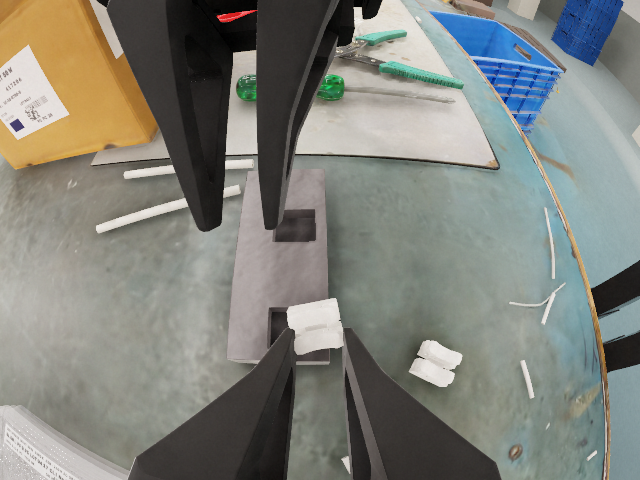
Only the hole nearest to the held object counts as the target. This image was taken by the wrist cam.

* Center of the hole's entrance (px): (291, 328)
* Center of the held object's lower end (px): (316, 322)
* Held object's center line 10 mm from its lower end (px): (315, 329)
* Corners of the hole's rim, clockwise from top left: (268, 307), (316, 307), (316, 349), (266, 348)
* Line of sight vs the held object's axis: 15°
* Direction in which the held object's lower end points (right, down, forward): [0.02, 0.02, 1.00]
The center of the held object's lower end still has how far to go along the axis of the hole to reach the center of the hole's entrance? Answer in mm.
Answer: Hard to tell from nearly end-on: probably 3 to 17 mm. A look from the side would settle it.
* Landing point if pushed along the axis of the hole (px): (316, 325)
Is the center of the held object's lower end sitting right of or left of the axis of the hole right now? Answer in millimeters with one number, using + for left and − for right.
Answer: -11
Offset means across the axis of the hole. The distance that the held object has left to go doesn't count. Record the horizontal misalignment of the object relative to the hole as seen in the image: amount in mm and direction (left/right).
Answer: 11 mm right
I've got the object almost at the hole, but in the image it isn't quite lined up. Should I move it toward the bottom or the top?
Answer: bottom
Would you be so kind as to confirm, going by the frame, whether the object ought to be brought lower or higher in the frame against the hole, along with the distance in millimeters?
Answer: Lower, 1 mm
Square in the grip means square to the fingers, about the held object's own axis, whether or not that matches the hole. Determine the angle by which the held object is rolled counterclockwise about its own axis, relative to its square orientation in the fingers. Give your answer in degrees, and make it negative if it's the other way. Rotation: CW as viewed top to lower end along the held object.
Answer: 11
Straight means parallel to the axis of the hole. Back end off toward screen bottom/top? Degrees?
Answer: Toward screen bottom, 27°
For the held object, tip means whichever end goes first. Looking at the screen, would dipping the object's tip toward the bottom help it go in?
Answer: Yes
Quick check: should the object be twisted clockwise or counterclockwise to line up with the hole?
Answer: clockwise
